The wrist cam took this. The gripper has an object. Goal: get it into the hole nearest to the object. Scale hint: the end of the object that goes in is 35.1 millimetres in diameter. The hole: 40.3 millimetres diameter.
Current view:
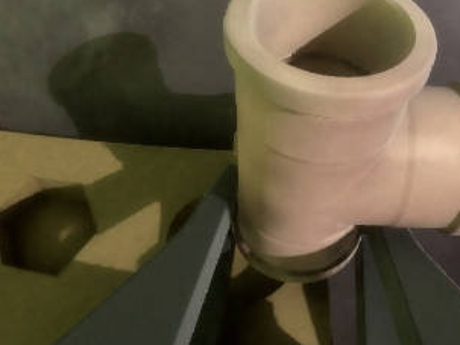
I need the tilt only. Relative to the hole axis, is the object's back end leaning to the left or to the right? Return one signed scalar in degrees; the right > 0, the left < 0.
0
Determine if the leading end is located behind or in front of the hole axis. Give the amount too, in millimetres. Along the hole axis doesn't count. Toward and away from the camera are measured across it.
In front, 0.9 mm
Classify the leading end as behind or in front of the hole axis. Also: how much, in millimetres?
In front, 0.9 mm
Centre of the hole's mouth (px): x=231, y=244
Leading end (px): x=296, y=225
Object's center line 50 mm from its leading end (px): x=319, y=98
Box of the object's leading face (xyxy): [232, 173, 360, 284]
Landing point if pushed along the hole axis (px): x=292, y=249
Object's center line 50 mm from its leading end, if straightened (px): x=318, y=99
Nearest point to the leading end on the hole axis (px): x=229, y=218
